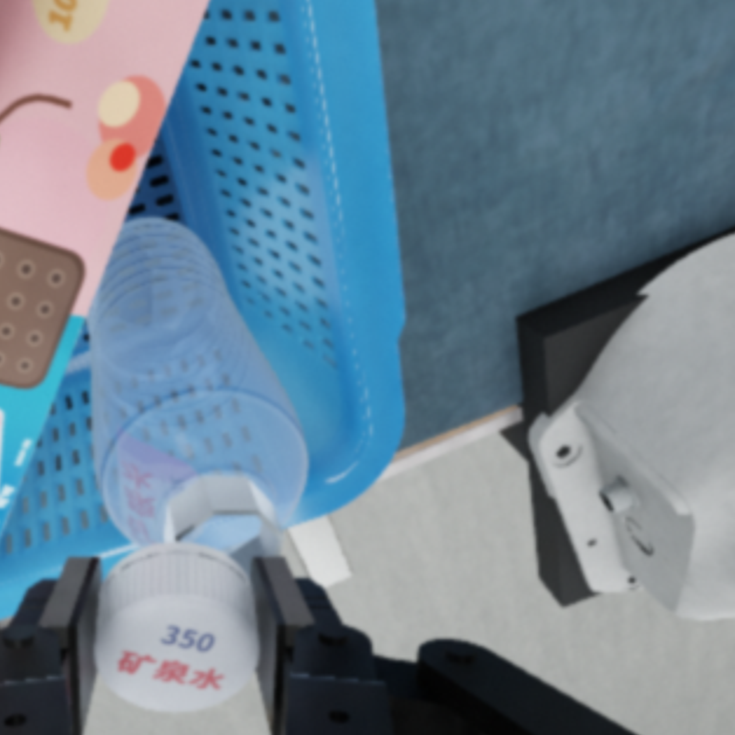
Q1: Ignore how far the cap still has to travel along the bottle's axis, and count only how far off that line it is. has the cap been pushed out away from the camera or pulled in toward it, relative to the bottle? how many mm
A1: pulled in toward the camera, 2.4 mm

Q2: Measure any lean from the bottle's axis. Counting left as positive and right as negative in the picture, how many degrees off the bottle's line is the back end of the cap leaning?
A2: 7°

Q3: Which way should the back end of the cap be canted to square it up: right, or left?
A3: It should be canted right.

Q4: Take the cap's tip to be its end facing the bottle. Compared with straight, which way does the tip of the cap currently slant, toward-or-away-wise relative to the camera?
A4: Away from the camera

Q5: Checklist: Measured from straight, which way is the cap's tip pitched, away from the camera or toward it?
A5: The tip is pitched 3° away from the camera.

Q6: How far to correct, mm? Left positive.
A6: -13.5 mm

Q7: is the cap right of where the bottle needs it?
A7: no

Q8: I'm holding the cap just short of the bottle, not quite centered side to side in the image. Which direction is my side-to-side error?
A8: Leftward.
